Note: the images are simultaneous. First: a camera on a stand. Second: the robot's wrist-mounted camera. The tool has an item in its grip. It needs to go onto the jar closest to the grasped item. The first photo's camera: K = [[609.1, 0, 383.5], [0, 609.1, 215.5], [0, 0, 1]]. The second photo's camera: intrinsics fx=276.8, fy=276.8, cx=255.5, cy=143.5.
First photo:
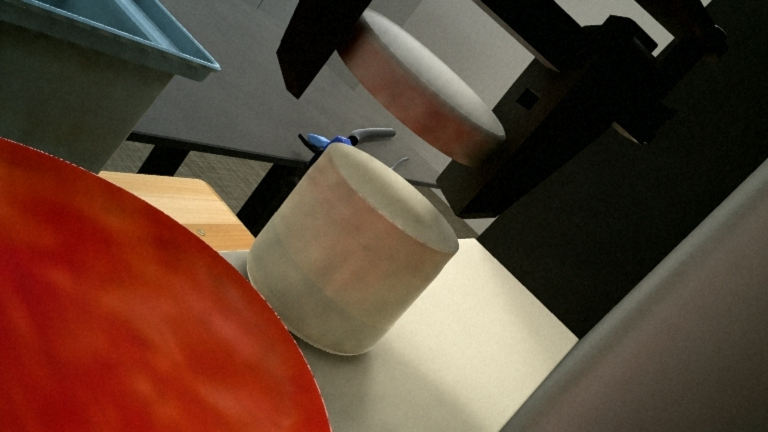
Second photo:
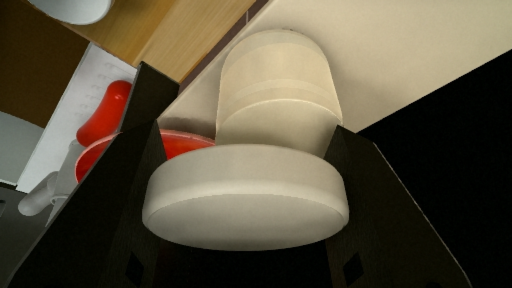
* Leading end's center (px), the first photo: (410, 100)
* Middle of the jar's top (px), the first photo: (396, 194)
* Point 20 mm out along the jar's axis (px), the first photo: (450, 129)
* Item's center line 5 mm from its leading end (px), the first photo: (424, 83)
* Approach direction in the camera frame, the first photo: [-0.61, 0.74, 0.28]
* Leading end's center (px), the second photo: (246, 193)
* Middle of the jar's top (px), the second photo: (280, 148)
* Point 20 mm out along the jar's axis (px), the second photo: (284, 209)
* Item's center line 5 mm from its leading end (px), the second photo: (246, 213)
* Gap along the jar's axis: 19.0 mm
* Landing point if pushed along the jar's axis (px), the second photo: (247, 133)
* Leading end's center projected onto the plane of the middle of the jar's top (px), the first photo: (361, 162)
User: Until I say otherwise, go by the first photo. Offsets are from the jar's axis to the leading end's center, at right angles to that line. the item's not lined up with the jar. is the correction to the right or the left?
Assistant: to the right
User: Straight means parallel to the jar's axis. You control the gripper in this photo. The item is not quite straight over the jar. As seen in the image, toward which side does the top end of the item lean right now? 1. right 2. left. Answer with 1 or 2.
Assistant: 1
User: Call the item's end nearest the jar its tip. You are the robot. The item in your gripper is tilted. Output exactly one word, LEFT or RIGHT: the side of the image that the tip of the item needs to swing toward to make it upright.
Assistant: RIGHT
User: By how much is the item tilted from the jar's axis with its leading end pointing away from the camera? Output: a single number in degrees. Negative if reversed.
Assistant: +5.2
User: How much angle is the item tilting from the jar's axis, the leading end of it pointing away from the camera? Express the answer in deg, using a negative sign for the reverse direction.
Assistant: +5.2
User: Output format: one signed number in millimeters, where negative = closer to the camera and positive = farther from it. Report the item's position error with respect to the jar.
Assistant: 3.1
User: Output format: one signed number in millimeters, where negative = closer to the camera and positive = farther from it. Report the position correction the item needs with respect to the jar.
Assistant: -3.1
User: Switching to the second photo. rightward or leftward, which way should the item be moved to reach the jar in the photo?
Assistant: rightward
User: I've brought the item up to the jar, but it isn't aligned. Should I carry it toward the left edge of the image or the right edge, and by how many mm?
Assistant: The right edge, 9.3 mm
